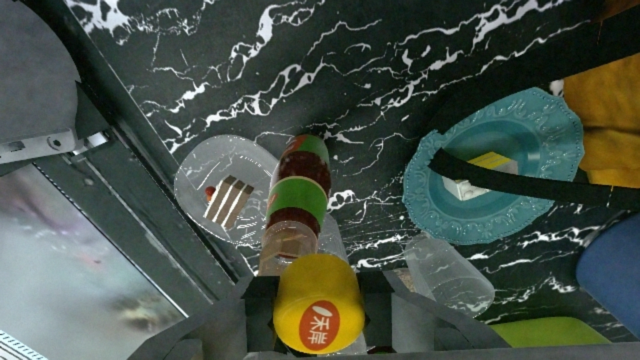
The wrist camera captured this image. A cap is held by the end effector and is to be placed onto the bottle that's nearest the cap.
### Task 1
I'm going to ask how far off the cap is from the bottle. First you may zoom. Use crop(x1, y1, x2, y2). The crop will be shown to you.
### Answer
crop(240, 170, 430, 360)
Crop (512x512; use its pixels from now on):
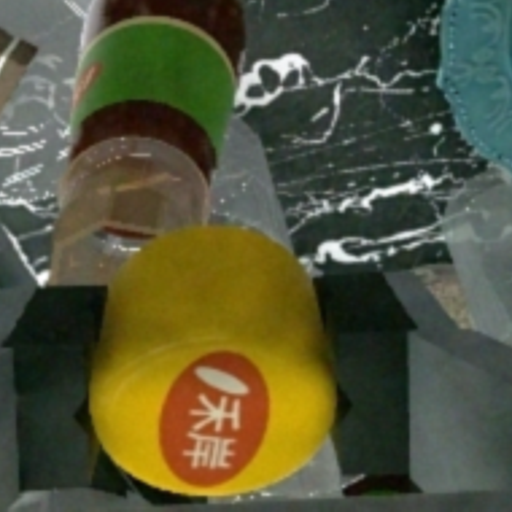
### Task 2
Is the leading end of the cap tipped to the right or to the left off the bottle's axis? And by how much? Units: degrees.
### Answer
Left, 1°
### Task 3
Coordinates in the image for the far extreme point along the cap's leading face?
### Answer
(201, 385)
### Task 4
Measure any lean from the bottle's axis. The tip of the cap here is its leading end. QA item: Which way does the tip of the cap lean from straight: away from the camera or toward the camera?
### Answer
The tip leans 5° away from the camera.
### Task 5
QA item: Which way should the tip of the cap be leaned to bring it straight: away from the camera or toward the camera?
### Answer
The tip should be leaned 5° toward the camera.
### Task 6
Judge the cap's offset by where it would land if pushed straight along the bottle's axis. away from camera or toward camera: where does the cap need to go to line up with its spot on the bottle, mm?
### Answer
away from camera, 7 mm
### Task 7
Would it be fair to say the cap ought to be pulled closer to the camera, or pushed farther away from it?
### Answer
pushed
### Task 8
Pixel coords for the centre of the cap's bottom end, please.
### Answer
(211, 309)
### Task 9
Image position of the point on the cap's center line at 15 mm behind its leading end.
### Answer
(213, 406)
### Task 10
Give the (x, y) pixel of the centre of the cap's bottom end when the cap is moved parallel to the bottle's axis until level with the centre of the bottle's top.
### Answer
(212, 253)
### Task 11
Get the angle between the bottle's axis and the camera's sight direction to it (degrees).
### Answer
49°
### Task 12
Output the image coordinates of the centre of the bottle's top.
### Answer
(120, 277)
